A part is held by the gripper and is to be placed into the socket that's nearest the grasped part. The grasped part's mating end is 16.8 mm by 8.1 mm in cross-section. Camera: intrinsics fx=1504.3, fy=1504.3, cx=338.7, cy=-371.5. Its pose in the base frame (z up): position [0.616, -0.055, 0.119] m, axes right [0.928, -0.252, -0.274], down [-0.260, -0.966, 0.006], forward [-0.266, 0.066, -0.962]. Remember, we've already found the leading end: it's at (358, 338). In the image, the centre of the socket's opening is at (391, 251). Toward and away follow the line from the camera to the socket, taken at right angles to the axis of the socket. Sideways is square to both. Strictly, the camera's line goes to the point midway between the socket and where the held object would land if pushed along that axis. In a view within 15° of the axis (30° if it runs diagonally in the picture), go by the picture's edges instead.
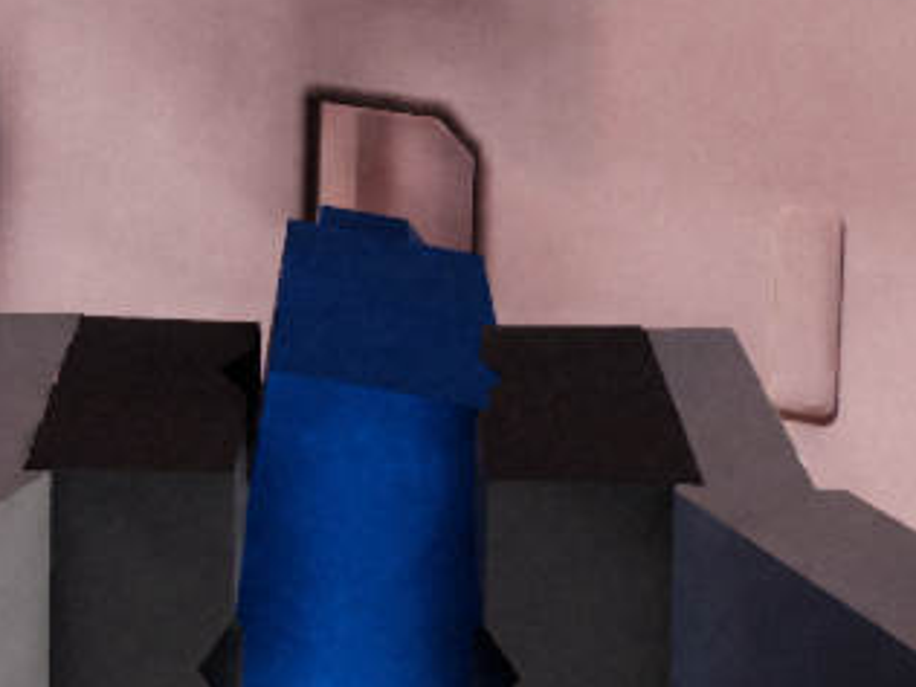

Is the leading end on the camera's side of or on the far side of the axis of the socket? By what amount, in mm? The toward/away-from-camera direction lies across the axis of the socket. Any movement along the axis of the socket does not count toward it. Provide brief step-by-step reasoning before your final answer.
Leading end at (358, 338), socket at (391, 251)
Gap along the axis ≈ 9.5 mm
Pushed straight in, it lands at (393, 277)
Its miss has a component of 19.8 px away from the camera
Scale that way ≈ 13.23 px/mm
Offset = 19.8 / 13.23 = 1.5 mm
So: 1.5 mm to the far side
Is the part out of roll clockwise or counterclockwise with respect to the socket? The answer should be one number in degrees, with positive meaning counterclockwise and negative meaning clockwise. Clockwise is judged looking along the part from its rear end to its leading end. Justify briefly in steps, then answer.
Across its leading end, its midline runs from (298, 327) to (418, 348)
Matched to the socket, that would run from (298, 336) to (419, 340)
So it's rolled about 8° clockwise
So: -8
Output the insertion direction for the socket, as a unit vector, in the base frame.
[0.00, 0.00, -1.00]
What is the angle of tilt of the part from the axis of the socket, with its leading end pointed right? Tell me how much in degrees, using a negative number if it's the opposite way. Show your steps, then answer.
Leading end at (358, 338)
20 mm back along its center line: (355, 533)
If it were straight, that would be at (258, 514)
The difference has a component of 94.3 px right
At about 20.08 px/mm, that's 94.3 / 20.08 = 4.7 mm
Its rear end leans asin(4.7 / 20) = 14° that way, so its leading end points left
So: -14
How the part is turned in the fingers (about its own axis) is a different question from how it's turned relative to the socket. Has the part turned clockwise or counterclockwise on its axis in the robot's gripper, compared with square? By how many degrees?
9° clockwise
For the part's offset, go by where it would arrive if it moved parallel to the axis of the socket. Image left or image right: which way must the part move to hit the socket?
Image left
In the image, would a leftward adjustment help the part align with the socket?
Yes
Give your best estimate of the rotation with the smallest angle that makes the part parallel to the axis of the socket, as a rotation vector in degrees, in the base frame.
[-5, -14, 0]
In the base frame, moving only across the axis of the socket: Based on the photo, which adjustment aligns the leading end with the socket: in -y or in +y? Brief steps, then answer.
Move right ≈ -1.0 mm, along [0.72, -0.70, 0.00]
Move away from the camera ≈ -1.5 mm, along [-0.70, -0.72, 0.00]
y: -1.0 × -0.7 + -1.5 × -0.72 = 1.8 mm
So: +y
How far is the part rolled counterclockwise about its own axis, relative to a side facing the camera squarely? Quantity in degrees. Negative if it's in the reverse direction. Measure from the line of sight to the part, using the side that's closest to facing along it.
-9
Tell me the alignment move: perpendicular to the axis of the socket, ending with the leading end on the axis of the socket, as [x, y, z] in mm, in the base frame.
[0.3, 1.8, 0.0]
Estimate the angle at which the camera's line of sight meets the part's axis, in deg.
27
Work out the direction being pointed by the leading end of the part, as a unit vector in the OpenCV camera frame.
[0.02, -0.03, 1.00]
